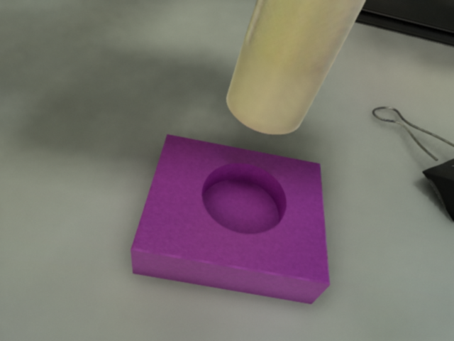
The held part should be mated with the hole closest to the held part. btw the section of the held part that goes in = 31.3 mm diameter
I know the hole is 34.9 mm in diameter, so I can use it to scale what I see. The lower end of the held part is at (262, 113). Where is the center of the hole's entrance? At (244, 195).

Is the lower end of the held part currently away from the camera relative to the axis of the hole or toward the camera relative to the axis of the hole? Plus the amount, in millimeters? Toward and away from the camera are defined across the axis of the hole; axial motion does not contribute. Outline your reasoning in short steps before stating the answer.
Leading end at (262, 113), hole at (244, 195)
Gap along the axis ≈ 24.1 mm
Pushed straight in, it lands at (249, 153)
Its miss has a component of 41.7 px away from the camera
Scale that way ≈ 1.77 px/mm
Offset = 41.7 / 1.77 = 23.6 mm
Answer: 23.6 mm away

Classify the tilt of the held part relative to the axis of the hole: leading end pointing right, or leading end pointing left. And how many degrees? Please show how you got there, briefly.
Leading end at (262, 113)
30 mm back along its center line: (290, 43)
If it were straight, that would be at (283, 45)
The difference has a component of 6.8 px right
At about 2.96 px/mm, that's 6.8 / 2.96 = 2.3 mm
Its top leans asin(2.3 / 30) = 4° that way, so its leading end points left
Answer: 4 deg left

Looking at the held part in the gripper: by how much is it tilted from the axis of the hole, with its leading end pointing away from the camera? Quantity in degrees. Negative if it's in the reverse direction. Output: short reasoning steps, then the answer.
If it were straight, the held part would be seen about 51° from end-on
It's seen about 57° from end-on
Its top leans 57 - 51 = 6° away from the camera, so its leading end points toward the camera
Answer: -6

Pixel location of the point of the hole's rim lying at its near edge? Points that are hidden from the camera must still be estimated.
(233, 231)

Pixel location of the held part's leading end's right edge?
(296, 126)

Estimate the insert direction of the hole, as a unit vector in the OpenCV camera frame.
[-0.16, 0.63, 0.76]

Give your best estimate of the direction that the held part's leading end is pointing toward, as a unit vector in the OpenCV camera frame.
[-0.26, 0.68, 0.68]
